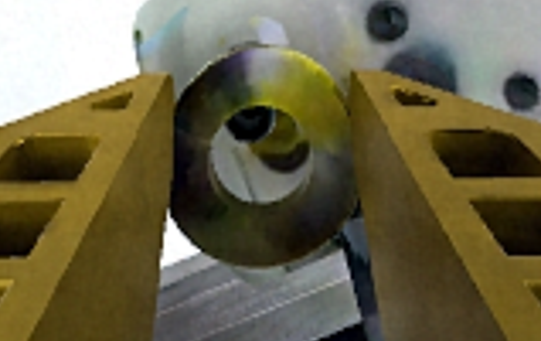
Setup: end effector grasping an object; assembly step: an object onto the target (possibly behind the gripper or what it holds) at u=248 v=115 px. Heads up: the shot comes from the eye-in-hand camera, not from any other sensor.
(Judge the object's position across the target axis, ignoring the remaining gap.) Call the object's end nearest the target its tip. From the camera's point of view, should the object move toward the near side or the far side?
Toward the near side.
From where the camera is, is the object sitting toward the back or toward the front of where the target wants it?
back
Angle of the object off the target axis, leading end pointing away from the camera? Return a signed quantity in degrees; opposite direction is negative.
2
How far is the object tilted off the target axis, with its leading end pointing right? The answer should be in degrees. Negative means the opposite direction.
0
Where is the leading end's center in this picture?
[258, 148]
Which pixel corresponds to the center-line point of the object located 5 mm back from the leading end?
[258, 159]
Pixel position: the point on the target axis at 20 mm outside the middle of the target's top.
[244, 158]
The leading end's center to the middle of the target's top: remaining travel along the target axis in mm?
9.3 mm
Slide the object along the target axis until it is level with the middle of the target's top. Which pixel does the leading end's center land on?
[259, 129]
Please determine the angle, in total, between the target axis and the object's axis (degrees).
2 degrees
